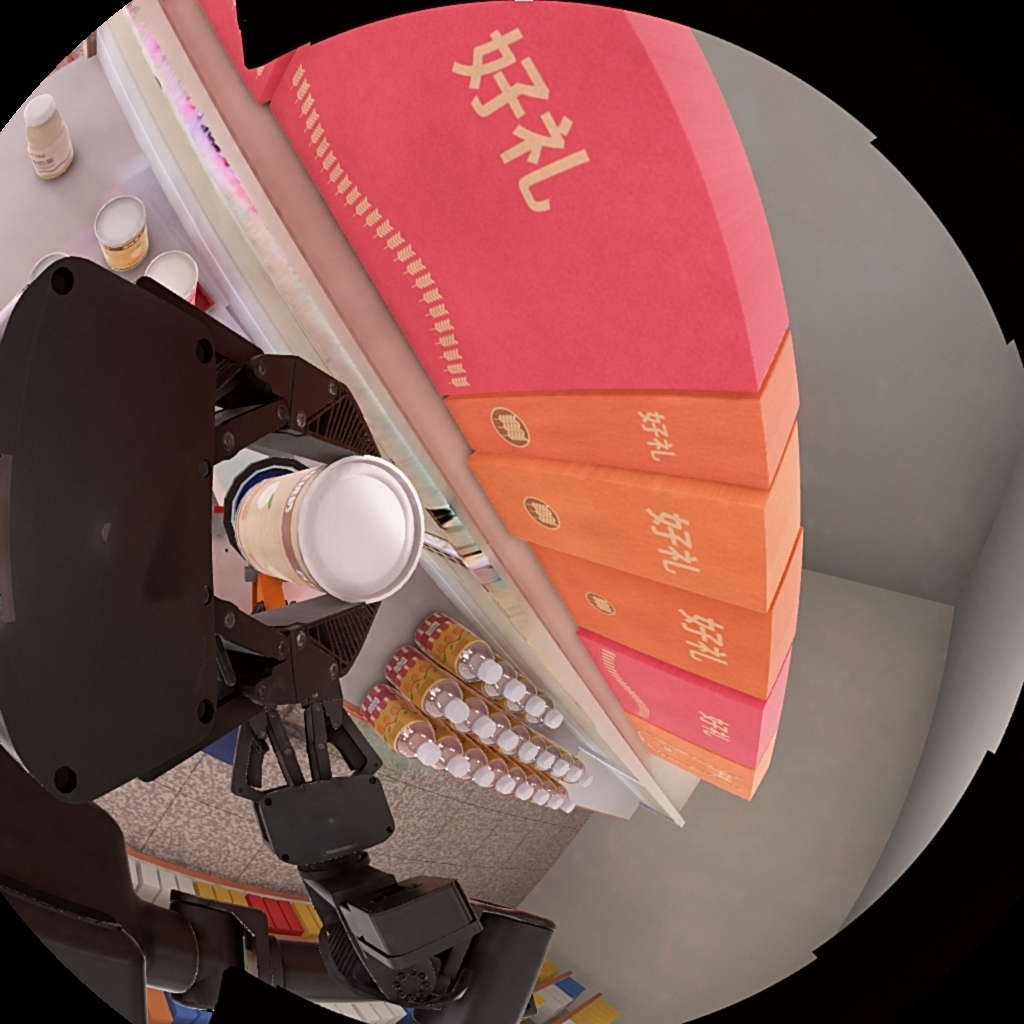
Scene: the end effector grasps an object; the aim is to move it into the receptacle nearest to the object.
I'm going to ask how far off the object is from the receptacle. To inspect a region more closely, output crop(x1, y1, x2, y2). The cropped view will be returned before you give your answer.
crop(90, 400, 380, 690)
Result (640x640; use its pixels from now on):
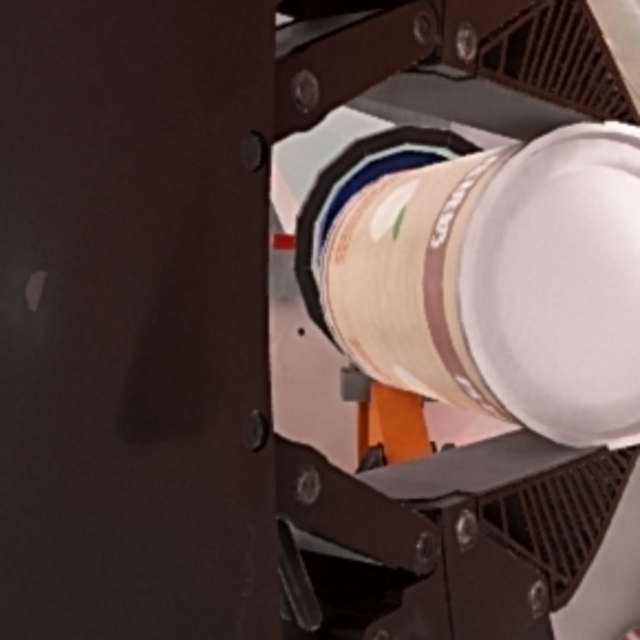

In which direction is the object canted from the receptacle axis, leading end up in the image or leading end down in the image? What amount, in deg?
10 degrees down

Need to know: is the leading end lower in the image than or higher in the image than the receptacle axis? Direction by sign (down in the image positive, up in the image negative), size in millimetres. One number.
0.8

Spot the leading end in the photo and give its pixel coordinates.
[421, 280]

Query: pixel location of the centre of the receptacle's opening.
[414, 252]

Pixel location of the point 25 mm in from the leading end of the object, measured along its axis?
[453, 281]

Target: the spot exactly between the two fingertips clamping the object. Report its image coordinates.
[593, 284]

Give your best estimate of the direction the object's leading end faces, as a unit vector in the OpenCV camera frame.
[-0.76, 0.02, 0.65]

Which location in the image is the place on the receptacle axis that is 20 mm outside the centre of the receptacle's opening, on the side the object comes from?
[427, 264]

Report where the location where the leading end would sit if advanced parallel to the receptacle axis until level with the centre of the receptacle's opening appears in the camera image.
[399, 257]

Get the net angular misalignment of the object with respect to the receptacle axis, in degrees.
13
